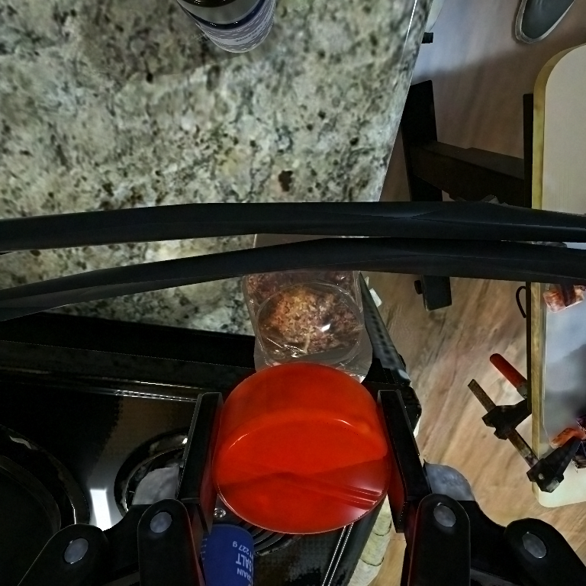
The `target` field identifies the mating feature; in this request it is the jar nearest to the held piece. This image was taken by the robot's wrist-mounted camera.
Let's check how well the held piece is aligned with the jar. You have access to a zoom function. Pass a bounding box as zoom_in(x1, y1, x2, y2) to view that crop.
zoom_in(140, 210, 470, 540)
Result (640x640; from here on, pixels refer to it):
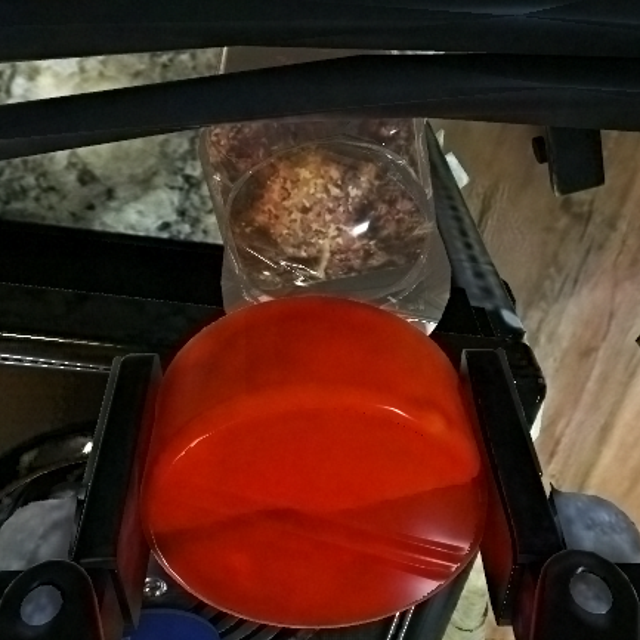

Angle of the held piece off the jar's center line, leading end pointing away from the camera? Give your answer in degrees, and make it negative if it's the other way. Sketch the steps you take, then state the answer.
If it were straight, the held piece would be seen about 47° from end-on
It's seen about 47° from end-on
Its back end leans 47 - 47 = 0°
Answer: 0

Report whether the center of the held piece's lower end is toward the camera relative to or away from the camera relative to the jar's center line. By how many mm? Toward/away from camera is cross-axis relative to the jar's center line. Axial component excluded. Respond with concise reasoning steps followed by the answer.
Leading end at (310, 418), jar at (335, 289)
Gap along the axis ≈ 31.0 mm
Pushed straight on, it lands at (305, 310)
Its miss has a component of 18.2 px away from the camera
Scale that way ≈ 3.6 px/mm
Offset = 18.2 / 3.6 = 5.1 mm
Answer: 5.1 mm away

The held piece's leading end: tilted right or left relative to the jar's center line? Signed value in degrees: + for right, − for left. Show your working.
Leading end at (310, 418)
20 mm back along its center line: (313, 515)
If it were straight, that would be at (316, 516)
The difference has a component of 2.0 px left
At about 6.25 px/mm, that's 2.0 / 6.25 = 0.3 mm
Its back end leans asin(0.3 / 20) = 1° that way, so its leading end points right
Answer: 1

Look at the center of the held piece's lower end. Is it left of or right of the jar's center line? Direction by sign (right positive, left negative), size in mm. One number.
-7.1

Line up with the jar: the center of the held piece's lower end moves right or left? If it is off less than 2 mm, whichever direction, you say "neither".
Right
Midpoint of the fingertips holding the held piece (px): (307, 371)
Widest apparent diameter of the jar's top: 231 px
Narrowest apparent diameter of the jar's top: 186 px
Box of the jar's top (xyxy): [221, 189, 451, 377]
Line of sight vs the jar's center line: 38°
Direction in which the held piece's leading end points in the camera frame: [-0.01, -0.45, 0.89]
